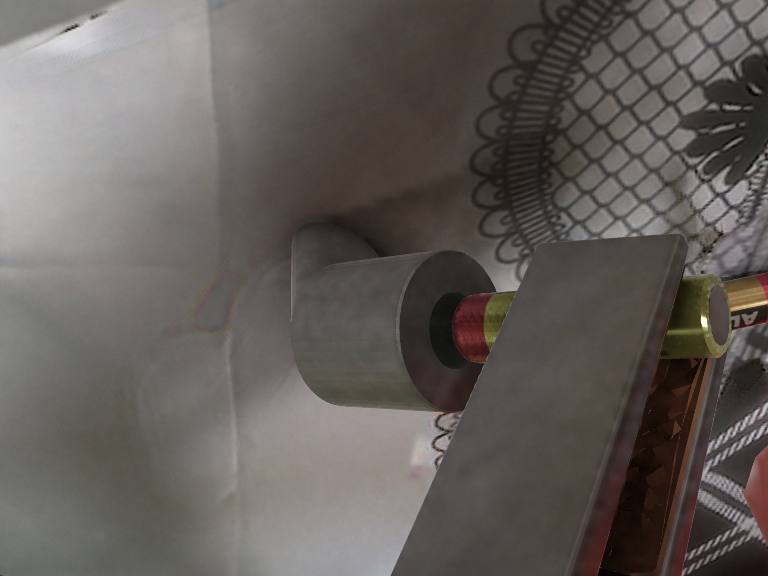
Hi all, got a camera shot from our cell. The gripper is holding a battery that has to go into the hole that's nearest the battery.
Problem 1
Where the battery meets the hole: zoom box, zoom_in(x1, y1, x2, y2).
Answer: zoom_in(350, 240, 550, 440)
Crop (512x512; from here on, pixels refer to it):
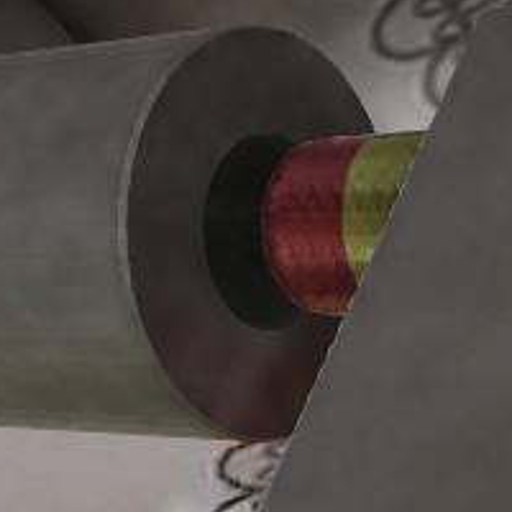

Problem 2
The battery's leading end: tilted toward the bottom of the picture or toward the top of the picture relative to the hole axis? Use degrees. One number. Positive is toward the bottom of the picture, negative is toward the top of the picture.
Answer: 1

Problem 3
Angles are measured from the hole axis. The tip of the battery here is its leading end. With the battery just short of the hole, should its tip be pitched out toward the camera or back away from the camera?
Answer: Back away from the camera

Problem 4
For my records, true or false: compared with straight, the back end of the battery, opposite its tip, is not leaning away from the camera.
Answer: False

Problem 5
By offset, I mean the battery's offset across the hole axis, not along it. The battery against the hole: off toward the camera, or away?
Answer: toward the camera

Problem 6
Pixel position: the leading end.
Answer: (290, 228)

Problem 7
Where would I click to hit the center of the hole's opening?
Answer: (270, 231)

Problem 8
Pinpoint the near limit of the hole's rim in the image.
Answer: (202, 233)

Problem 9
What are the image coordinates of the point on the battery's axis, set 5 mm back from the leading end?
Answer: (344, 225)

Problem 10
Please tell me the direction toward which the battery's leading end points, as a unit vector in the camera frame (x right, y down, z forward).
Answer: [-0.77, 0.08, 0.63]

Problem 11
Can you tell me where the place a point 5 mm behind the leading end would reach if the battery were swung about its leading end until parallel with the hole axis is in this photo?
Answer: (340, 227)

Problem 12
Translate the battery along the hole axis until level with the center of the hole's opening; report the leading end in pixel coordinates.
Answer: (226, 231)
